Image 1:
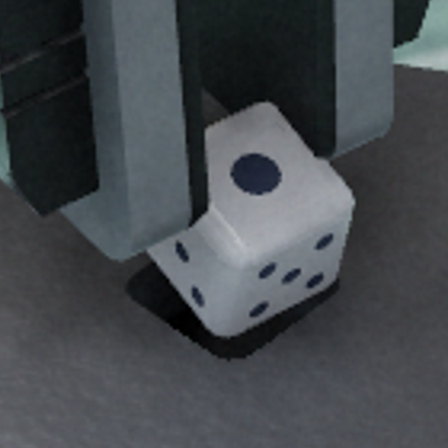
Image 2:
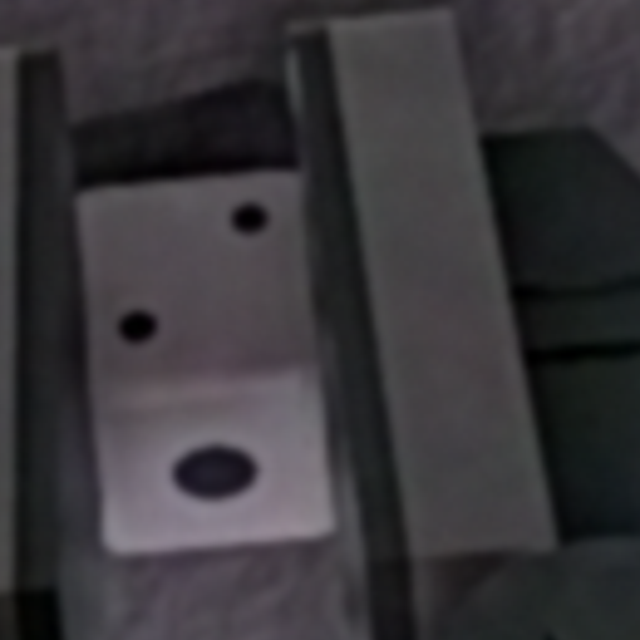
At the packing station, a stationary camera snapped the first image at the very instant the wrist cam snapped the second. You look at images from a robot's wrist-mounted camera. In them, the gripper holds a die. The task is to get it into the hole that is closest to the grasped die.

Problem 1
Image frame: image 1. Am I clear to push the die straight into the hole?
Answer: No. Tilt the die's tail end 8.3° left and 12.9° to the far side, pivoting on its leading end. Roll it 9.6° counterclockwise, as seen from its tail end. Then slide it straight in.
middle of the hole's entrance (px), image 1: [232, 285]
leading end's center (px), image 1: [236, 263]
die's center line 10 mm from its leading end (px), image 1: [253, 185]
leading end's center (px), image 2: [196, 252]
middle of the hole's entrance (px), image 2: [186, 220]
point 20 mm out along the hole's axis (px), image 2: [207, 514]
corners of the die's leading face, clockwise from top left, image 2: [52, 178], [318, 151], [336, 325], [78, 351]
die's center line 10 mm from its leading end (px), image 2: [212, 443]
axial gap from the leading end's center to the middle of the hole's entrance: 2.1 mm
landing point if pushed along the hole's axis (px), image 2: [194, 223]
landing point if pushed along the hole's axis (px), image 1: [237, 284]
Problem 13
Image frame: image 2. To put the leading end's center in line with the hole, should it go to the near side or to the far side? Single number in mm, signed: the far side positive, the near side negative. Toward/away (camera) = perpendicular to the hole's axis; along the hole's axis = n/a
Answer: -0.2
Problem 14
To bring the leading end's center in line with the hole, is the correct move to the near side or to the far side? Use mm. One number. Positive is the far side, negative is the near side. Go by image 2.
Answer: -0.2
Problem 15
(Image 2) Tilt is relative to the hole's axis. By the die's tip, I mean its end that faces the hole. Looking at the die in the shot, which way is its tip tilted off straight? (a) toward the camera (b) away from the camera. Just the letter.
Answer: a
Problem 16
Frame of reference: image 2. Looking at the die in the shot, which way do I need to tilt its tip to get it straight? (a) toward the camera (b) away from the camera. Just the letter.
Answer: b
